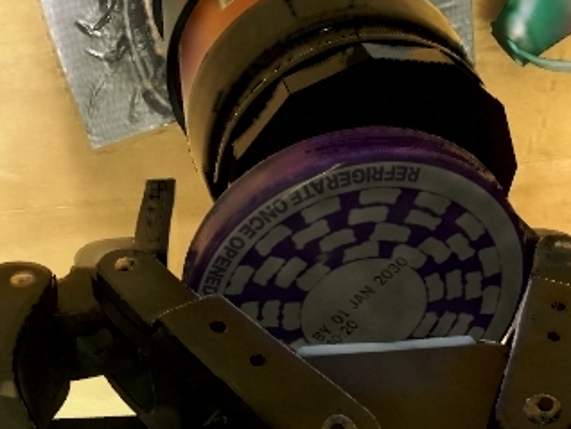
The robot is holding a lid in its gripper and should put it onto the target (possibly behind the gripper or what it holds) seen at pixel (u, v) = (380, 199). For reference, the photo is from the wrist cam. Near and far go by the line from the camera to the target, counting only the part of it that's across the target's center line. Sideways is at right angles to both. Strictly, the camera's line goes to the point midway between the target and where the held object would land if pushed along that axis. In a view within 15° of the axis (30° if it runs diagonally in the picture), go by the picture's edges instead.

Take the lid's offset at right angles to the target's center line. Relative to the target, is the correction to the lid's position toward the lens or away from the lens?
Toward the lens
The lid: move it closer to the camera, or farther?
Closer
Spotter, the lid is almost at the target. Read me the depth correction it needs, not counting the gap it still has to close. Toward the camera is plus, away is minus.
+9.6 mm
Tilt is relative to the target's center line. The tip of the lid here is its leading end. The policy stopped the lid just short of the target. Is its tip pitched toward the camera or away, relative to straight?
Its tip is pitched away from the camera.
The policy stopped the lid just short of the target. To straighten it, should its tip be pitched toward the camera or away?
Its tip should be pitched toward the camera.
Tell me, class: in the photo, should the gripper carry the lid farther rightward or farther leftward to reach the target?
It should carry it farther rightward.
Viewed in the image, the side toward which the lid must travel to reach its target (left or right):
Right
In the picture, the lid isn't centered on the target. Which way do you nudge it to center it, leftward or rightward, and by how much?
Rightward, 11.2 mm
